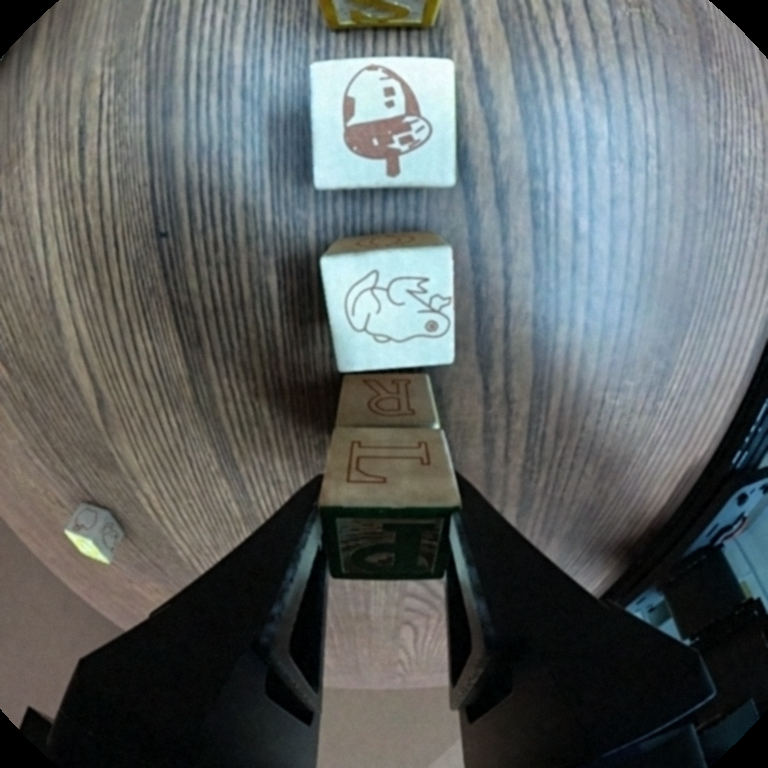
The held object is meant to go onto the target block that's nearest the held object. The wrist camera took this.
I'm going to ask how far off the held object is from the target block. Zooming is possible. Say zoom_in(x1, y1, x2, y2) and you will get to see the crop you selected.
zoom_in(300, 330, 550, 580)
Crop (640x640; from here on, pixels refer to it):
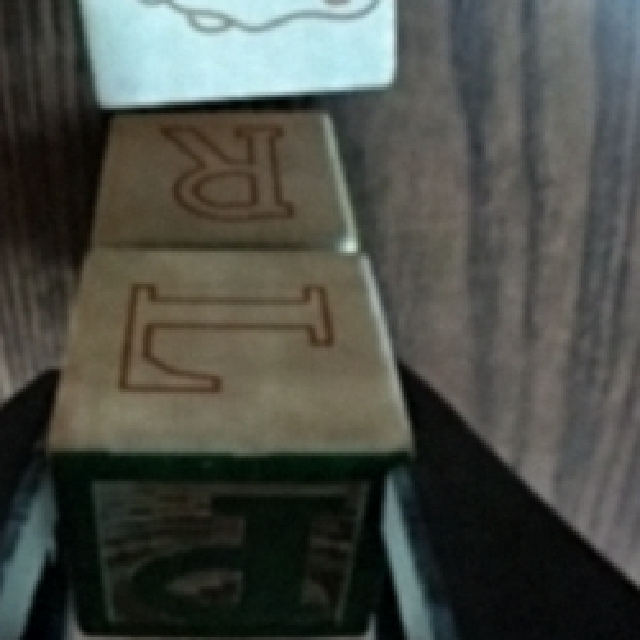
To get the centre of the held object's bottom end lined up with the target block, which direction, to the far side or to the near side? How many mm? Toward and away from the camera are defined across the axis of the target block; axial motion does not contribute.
1.8 mm to the far side
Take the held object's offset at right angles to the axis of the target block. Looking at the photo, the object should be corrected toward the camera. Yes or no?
No
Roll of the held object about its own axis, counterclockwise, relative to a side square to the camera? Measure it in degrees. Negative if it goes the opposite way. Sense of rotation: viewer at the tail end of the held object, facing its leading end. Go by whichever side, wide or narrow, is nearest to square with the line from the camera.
-2
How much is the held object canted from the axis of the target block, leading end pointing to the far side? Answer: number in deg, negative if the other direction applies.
5
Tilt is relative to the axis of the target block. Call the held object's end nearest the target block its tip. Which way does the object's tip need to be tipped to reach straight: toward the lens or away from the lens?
Toward the lens, by 5°.
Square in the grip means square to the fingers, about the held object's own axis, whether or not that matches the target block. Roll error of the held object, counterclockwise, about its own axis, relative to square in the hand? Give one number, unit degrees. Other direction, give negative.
-2
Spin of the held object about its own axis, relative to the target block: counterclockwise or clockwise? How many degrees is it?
1 degree clockwise
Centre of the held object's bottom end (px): (224, 353)
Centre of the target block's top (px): (223, 344)
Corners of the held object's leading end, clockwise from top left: (86, 242), (368, 245), (341, 441), (103, 440)
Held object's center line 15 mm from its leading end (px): (226, 447)
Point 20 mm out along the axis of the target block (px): (224, 480)
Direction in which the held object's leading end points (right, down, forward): [0.00, -0.45, 0.89]
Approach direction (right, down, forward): [0.00, -0.53, 0.85]
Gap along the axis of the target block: 3.2 mm
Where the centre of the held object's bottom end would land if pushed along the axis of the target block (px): (224, 333)
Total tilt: 5 degrees
